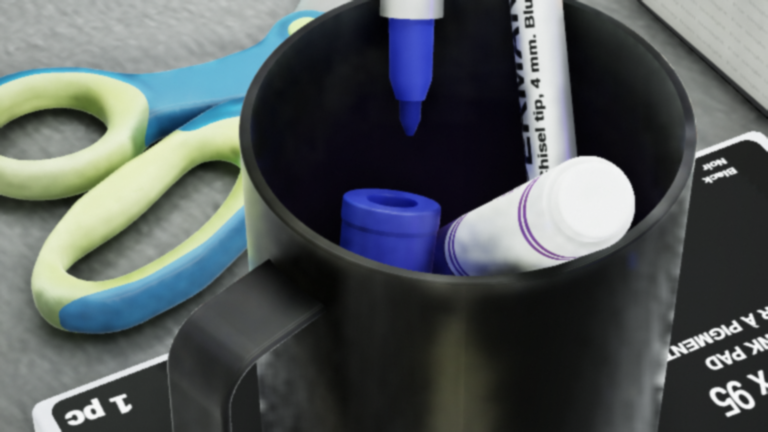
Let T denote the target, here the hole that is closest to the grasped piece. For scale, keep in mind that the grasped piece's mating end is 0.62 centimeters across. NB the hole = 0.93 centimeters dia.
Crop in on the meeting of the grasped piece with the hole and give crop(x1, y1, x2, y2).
crop(240, 0, 560, 320)
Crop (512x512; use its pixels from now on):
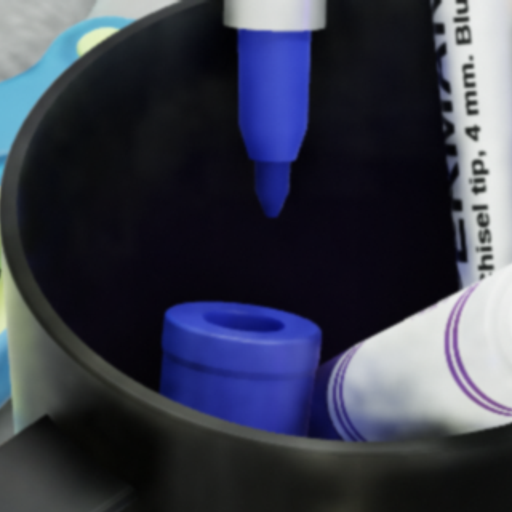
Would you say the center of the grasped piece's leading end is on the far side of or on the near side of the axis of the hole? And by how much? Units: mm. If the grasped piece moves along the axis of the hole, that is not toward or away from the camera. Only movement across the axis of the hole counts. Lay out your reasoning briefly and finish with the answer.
Leading end at x=271, y=216, hole at x=243, y=321
Gap along the axis ≈ 12.9 mm
Pushed straight in, it lands at x=259, y=320
Its miss has a component of 2.8 px to the far side
Scale that way ≈ 1.9 px/mm
Offset = 2.8 / 1.9 = 1.5 mm
Answer: Far side, 1.5 mm
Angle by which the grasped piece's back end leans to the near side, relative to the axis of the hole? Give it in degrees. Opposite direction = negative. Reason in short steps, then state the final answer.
Leading end at x=271, y=216
20 mm back along its center line: x=275, y=50
If it were straight, that would be at x=290, y=52
The difference has a component of 1.2 px to the far side
At about 1.34 px/mm, that's 1.2 / 1.34 = 0.9 mm
Its back end leans asin(0.9 / 20) = 3° that way, so its leading end points to the near side
Answer: -3
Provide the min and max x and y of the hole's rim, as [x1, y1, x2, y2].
[204, 311, 282, 331]
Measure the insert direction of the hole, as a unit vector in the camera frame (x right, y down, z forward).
[-0.11, 0.97, 0.24]
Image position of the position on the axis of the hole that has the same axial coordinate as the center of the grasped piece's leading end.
x=255, y=217
